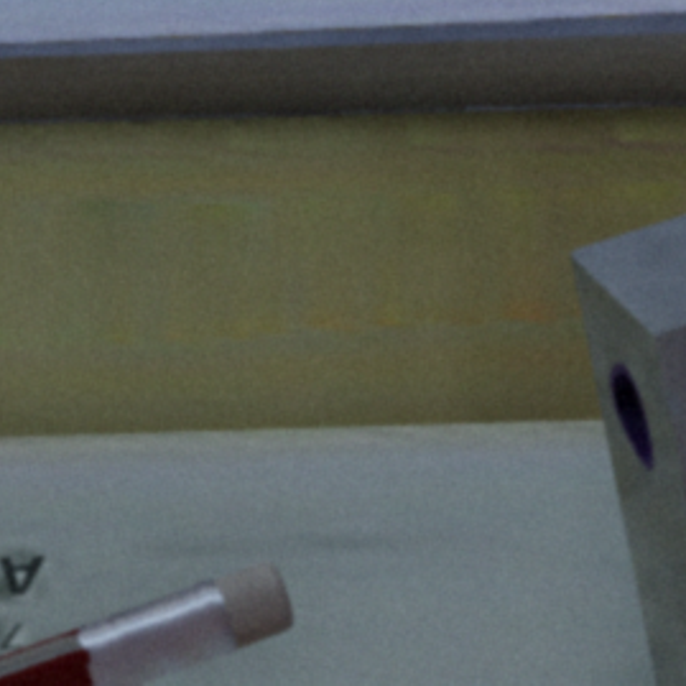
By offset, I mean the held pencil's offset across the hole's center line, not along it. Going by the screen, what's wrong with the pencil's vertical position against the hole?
It's low
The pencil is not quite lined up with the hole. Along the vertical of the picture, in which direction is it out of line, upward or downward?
Downward
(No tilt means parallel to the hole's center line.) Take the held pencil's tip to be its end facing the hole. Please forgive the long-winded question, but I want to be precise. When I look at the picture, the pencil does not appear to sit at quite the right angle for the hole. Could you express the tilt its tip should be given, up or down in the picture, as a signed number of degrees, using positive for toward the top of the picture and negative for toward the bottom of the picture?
-1.6°
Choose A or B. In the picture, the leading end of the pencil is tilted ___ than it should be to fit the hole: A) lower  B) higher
B
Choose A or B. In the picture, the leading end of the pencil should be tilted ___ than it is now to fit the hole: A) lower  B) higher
A
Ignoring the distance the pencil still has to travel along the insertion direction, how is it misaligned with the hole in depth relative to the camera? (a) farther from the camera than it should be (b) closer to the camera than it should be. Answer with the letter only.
a
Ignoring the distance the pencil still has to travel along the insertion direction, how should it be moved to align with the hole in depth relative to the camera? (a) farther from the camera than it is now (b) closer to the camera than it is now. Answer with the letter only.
b
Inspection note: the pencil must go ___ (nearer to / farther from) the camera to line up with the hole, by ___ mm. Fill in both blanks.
Nearer to, 7 mm
